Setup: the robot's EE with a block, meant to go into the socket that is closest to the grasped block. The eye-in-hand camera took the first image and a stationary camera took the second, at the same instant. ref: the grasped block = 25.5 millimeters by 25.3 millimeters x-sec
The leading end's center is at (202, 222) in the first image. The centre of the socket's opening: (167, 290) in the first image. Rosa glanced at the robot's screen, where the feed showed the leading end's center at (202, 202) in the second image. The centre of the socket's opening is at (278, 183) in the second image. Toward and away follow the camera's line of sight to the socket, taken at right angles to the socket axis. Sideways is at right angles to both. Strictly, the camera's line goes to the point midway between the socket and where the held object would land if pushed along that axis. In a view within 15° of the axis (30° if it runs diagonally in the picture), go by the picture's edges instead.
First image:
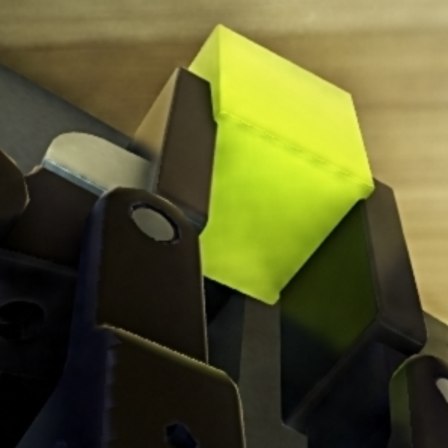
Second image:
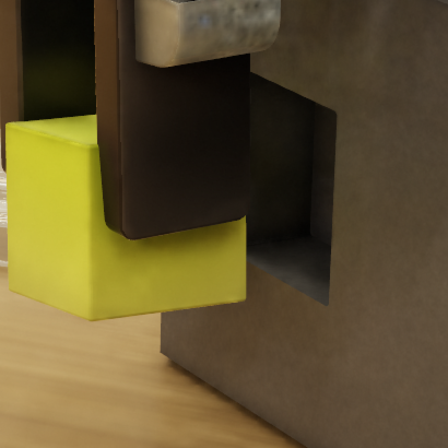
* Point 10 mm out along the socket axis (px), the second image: (222, 191)
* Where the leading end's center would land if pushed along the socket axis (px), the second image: (286, 189)
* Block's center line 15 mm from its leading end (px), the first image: (251, 156)
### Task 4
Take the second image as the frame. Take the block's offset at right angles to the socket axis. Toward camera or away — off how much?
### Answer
2 mm toward the camera.
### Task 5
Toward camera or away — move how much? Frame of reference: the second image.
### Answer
2 mm away from the camera.
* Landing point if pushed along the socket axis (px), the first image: (156, 282)
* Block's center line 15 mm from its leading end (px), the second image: (115, 212)
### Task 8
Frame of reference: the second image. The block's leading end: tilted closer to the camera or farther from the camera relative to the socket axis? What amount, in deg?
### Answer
1.3° farther
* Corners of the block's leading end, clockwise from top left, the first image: (137, 144), (263, 204), (273, 307), (127, 244)
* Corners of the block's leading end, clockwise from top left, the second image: (158, 107), (247, 129), (247, 301), (160, 271)
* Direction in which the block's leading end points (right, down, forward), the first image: [-0.51, 0.70, 0.51]
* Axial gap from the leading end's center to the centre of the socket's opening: 15 mm
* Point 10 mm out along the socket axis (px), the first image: (198, 250)
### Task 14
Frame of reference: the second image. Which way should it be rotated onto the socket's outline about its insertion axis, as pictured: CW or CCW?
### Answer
CW
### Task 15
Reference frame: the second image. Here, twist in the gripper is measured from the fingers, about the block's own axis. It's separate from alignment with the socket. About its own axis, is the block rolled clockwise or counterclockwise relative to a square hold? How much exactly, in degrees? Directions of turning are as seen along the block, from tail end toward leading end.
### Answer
6.3° counterclockwise
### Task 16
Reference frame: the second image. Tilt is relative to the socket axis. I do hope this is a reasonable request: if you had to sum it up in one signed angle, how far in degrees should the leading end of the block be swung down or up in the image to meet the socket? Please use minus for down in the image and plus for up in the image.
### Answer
+2.0°
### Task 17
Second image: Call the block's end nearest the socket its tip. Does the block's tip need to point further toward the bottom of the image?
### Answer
No
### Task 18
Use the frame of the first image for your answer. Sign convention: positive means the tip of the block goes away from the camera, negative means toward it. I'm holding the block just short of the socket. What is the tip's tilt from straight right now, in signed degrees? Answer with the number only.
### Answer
2.4
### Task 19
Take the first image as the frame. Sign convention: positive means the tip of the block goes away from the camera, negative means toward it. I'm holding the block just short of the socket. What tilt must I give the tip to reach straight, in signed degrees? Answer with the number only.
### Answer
-2.4
